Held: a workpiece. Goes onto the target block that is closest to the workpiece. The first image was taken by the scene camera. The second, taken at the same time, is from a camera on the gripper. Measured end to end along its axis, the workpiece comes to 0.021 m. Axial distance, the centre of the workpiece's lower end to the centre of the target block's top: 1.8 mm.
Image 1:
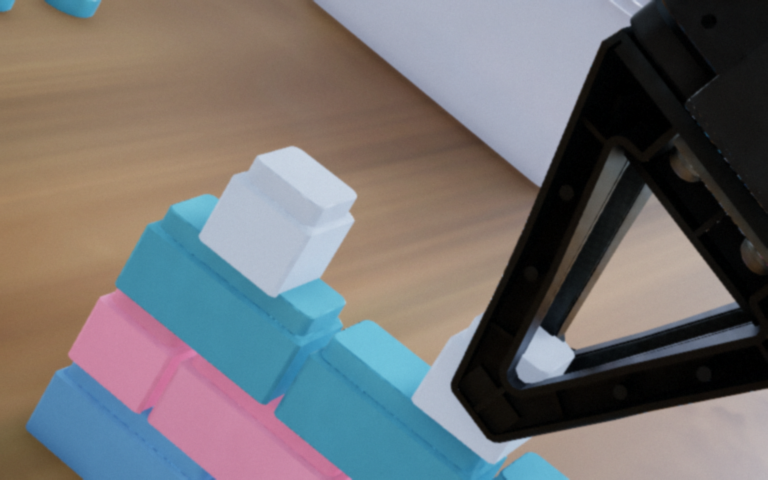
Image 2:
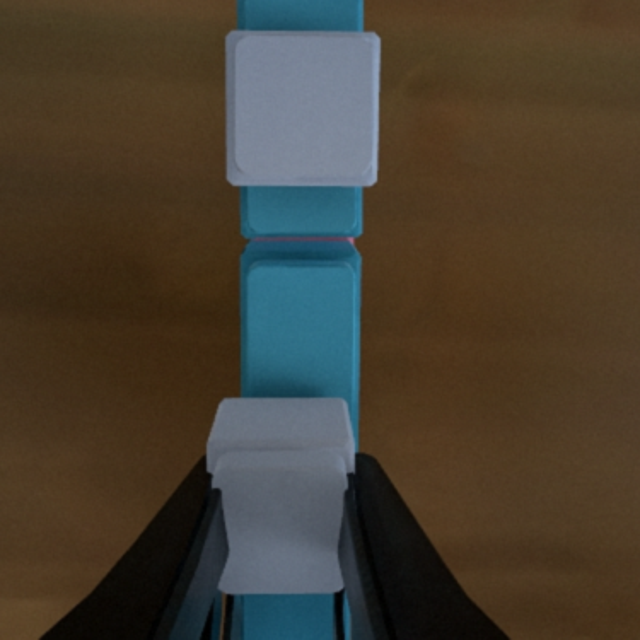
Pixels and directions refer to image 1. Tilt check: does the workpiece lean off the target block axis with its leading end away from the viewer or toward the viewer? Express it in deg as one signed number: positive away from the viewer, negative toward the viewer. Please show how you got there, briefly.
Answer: If it were straight, the workpiece would be seen about 64° from end-on
It's seen about 64° from end-on
Its rear end leans 64 - 64 = 0°
Answer: 0
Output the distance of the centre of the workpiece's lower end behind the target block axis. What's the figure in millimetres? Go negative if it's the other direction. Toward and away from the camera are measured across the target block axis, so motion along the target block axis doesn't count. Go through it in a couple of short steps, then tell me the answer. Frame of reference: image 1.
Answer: Image 1: leading end at [471, 419], target block at [423, 384]
Image 2: leading end at [283, 457], target block at [300, 380]
Let g be the gap along the axis, d the offset away from image 1's camera, and s the offset to the right in image 1
s ≈ 11.3 mm
In image 1 it looks -0.7 mm out along the axis: 0.9 g + 0.43 d - 0.01 s = -0.7
In image 2 it looks -3.0 mm across the axis (right is positive): 0.98 d + 0.17 s = -3.0
Solving: g = 1.7 mm, d = -5.0 mm
Answer: -5.0
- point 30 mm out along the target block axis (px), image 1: [501, 262]
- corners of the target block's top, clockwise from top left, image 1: [328, 334], [368, 316], [516, 432], [480, 456]
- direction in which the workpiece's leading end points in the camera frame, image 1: [-0.48, 0.78, 0.40]
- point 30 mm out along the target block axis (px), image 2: [303, 470]
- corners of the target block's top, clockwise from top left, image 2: [244, 264], [357, 264], [353, 491], [246, 491]
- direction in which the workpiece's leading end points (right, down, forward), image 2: [0.00, -0.12, 0.99]
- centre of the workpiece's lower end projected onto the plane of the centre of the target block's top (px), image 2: [283, 452]
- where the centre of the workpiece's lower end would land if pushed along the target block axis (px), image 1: [466, 426]
